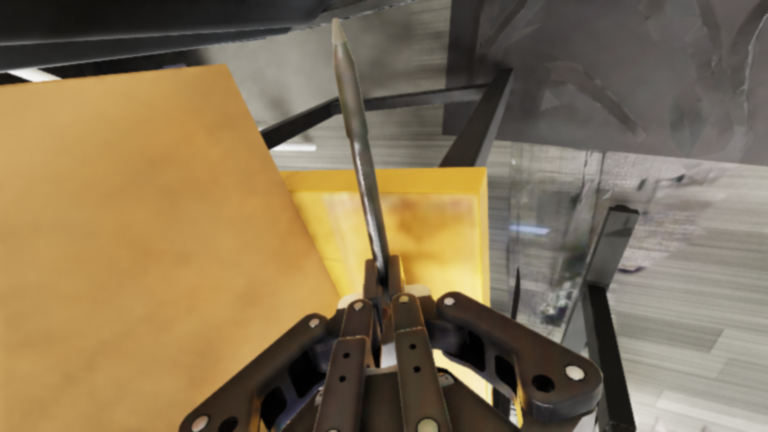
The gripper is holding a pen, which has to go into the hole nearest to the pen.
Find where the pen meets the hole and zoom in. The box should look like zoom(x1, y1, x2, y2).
zoom(330, 240, 430, 340)
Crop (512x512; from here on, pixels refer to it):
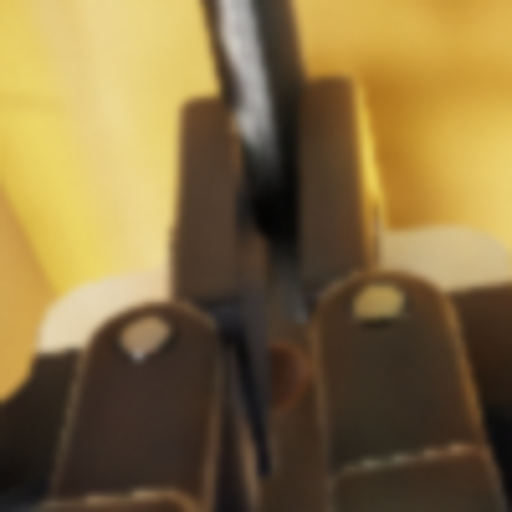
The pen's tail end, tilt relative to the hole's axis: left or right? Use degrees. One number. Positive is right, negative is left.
9
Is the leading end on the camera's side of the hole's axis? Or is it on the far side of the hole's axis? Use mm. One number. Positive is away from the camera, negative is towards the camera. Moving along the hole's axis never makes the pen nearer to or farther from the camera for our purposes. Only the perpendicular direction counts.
-4.9
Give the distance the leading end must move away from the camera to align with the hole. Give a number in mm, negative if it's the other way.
4.9
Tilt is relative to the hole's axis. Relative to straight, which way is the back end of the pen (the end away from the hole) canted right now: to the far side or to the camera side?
Far side
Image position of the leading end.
(307, 306)
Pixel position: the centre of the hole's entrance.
(261, 382)
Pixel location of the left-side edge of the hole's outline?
(217, 401)
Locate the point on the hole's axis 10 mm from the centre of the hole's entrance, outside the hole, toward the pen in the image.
(234, 319)
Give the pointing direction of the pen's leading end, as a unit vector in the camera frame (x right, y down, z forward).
[0.17, 0.93, 0.33]
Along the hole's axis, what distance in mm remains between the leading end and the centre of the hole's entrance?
11.3 mm
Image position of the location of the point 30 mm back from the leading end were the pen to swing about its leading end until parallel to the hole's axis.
(222, 94)
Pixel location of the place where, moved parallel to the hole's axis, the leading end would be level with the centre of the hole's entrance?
(336, 379)
